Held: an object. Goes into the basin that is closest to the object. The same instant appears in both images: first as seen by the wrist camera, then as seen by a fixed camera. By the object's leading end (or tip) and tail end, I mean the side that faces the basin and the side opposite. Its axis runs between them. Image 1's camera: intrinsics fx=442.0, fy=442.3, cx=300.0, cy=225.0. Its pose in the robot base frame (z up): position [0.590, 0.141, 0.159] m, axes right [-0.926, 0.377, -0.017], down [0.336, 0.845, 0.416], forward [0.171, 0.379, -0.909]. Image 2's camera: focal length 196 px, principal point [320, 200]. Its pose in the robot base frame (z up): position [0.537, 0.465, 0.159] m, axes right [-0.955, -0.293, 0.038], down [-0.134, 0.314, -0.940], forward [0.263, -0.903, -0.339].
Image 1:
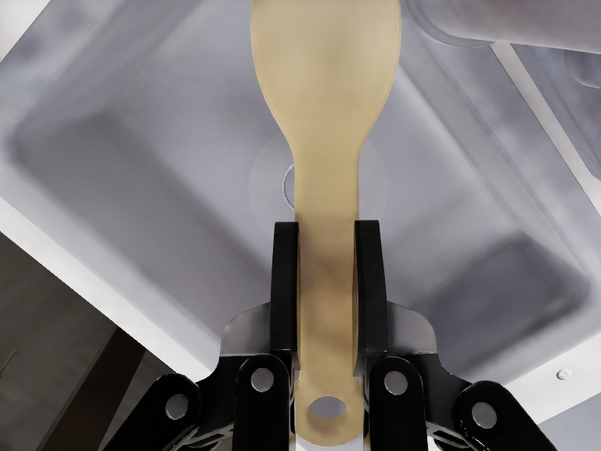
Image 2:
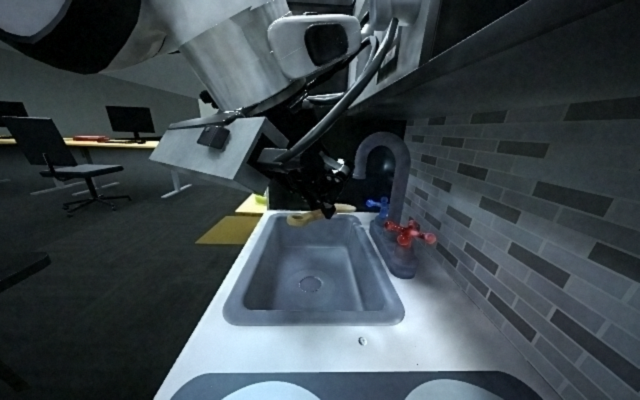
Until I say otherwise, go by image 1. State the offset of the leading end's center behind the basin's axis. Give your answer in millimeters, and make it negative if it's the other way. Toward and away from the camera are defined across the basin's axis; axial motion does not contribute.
-26
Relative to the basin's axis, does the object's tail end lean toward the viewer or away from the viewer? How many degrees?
Toward, 8°
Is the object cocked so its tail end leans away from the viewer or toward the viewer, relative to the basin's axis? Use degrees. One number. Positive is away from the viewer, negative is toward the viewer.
-8
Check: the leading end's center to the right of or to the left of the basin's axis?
Right
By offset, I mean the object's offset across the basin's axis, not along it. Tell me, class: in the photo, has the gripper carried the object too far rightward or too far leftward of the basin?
It has carried it too far rightward.
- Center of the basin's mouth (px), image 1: [319, 228]
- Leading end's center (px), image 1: [324, 217]
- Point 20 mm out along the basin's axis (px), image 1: [320, 250]
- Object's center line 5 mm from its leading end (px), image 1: [324, 221]
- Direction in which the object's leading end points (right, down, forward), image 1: [0.03, -0.28, 0.96]
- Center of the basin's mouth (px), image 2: [314, 246]
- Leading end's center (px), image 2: [326, 214]
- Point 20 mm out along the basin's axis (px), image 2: [315, 235]
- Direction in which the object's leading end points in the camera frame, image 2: [-0.12, 0.97, 0.23]
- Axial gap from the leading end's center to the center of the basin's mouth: 47 mm
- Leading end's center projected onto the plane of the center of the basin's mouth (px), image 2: [325, 240]
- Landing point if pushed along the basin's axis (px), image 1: [320, 170]
